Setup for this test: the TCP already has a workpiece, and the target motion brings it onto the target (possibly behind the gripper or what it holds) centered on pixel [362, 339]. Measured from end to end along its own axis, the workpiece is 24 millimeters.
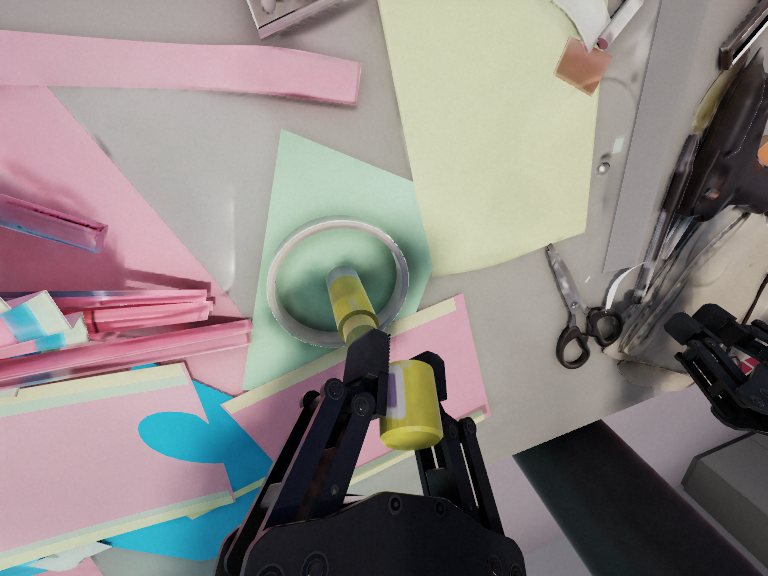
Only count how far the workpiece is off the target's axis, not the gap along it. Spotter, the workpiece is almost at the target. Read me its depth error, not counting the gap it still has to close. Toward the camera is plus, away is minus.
+5 mm

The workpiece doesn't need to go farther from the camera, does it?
Yes, it does.

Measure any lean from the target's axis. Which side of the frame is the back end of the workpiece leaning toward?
Left

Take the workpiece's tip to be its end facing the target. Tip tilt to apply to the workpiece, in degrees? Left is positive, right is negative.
+17.0°

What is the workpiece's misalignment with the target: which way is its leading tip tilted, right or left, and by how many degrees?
Right, 17.0 degrees

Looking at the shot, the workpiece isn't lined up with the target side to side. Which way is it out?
Right

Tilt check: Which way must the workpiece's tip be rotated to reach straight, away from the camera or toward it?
The tip must be rotated 15.2° away from the camera.

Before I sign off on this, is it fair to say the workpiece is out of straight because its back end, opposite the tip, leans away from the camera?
Yes

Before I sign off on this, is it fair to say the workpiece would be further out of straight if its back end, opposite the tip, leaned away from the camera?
Yes
